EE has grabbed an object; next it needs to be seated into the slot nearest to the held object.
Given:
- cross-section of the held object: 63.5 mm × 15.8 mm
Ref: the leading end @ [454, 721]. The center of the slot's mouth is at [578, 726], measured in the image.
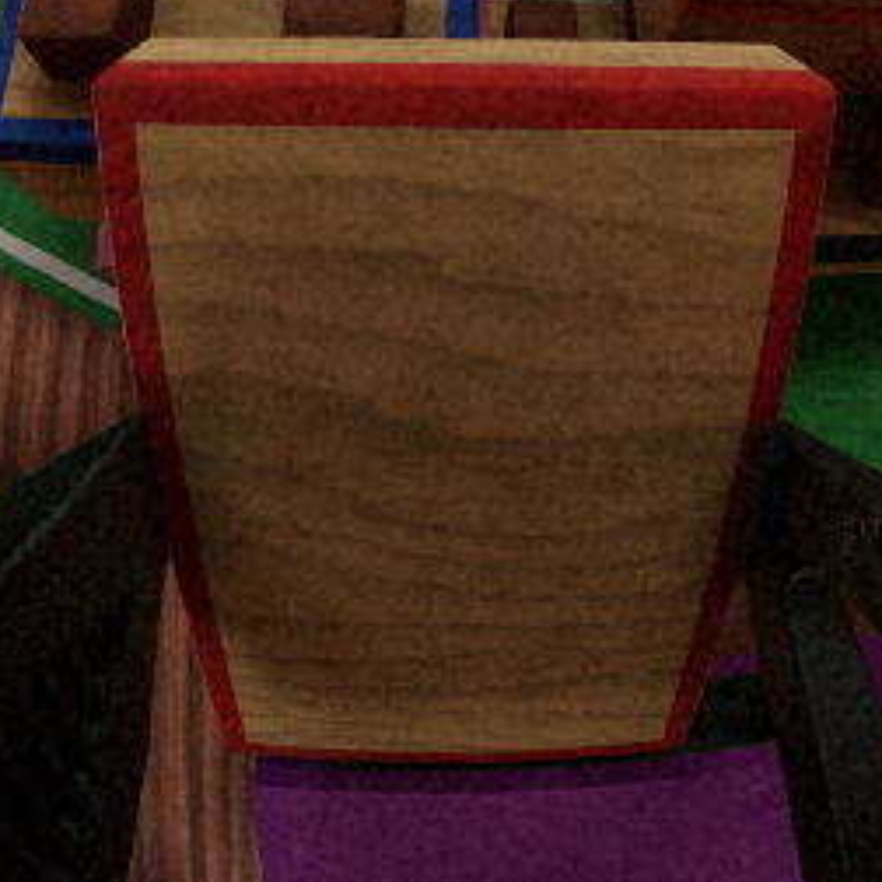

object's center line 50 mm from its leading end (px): [459, 469]
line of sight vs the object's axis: 34 degrees
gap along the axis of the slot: 4.0 mm
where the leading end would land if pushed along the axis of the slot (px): [453, 741]
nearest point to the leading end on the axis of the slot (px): [580, 707]
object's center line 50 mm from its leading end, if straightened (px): [461, 410]
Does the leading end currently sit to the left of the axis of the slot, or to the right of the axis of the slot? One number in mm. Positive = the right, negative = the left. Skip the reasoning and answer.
-17.9
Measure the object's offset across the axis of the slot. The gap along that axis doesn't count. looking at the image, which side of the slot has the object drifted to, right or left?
left
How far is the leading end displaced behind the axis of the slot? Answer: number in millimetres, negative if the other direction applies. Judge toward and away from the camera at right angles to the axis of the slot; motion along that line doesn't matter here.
-4.8
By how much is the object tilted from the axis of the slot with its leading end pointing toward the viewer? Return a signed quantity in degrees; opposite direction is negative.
-16
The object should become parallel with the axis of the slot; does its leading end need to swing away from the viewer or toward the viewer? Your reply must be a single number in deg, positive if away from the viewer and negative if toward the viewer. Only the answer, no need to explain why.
-16
